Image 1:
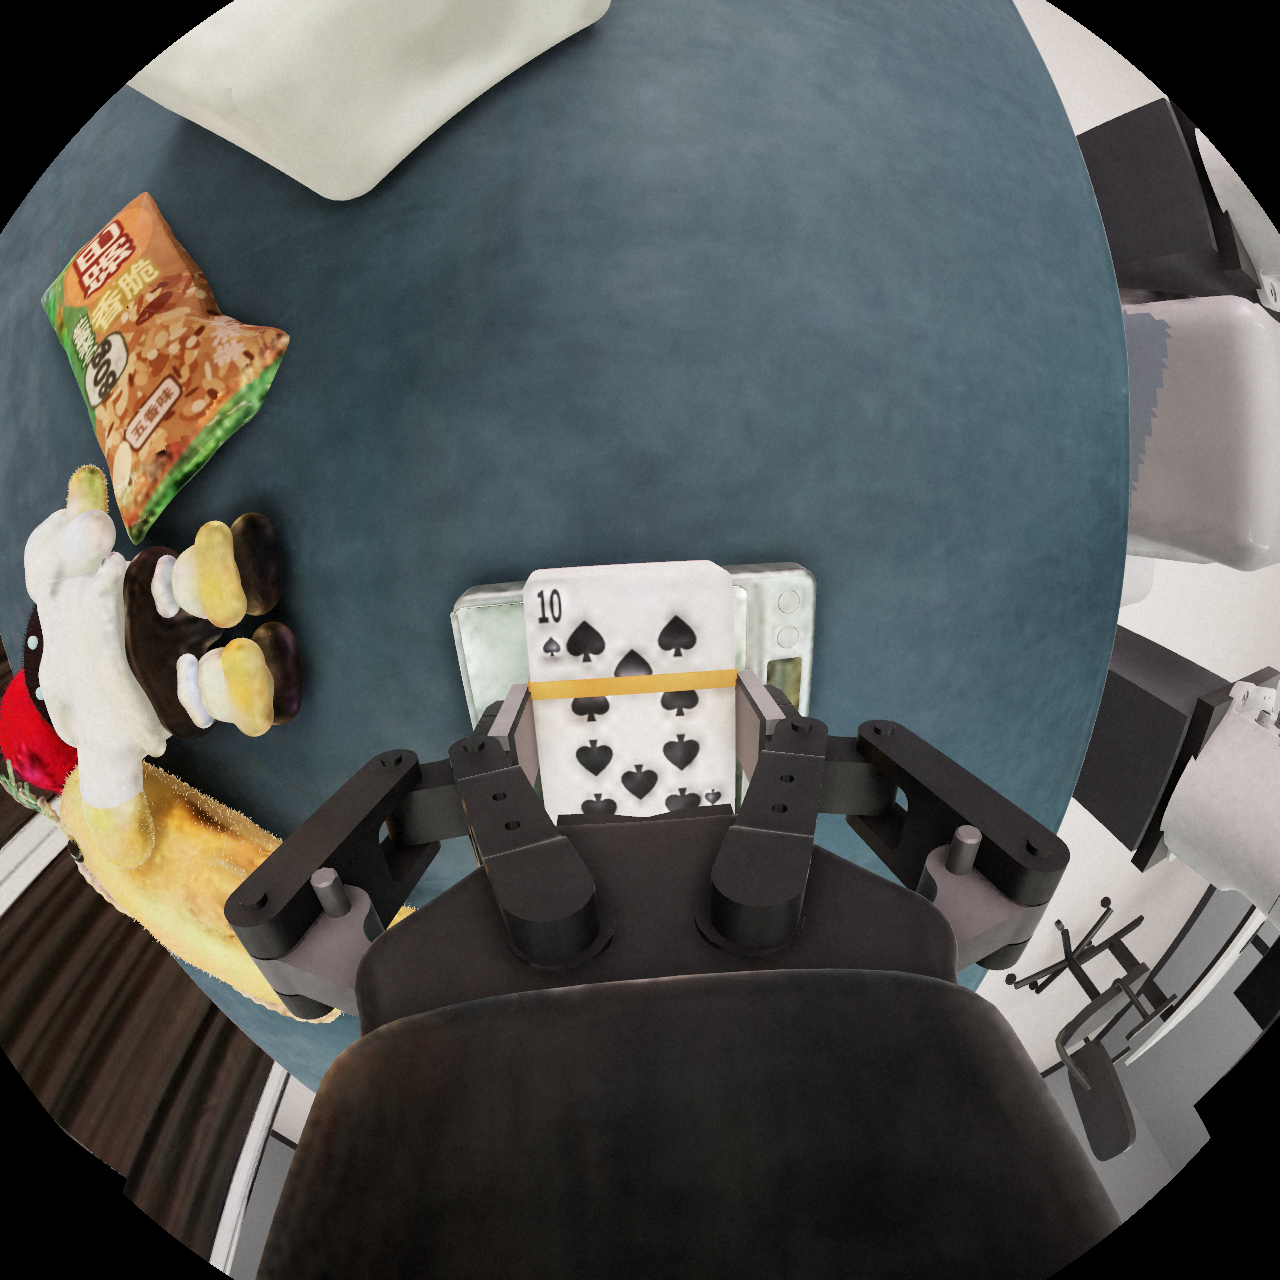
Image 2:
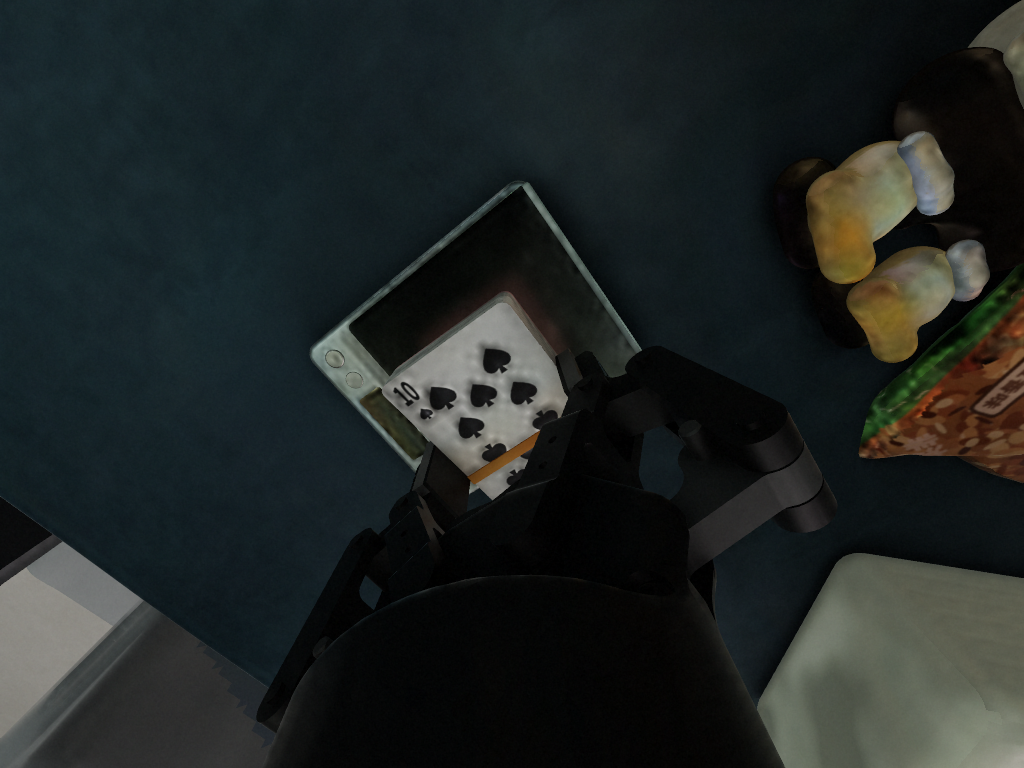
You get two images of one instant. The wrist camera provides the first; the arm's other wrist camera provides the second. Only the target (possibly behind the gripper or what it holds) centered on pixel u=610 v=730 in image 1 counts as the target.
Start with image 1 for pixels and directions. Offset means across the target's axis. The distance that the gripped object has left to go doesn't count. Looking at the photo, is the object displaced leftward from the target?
No
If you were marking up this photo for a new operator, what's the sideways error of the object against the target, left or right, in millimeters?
Right, 7 mm
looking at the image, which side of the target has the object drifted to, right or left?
right
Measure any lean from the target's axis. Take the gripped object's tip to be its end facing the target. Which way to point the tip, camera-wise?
Toward the camera.
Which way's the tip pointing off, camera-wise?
Away from the camera.
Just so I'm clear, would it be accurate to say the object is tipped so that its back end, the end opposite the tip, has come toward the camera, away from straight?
Yes
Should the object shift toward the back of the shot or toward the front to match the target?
Toward the back
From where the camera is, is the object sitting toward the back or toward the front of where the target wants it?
front
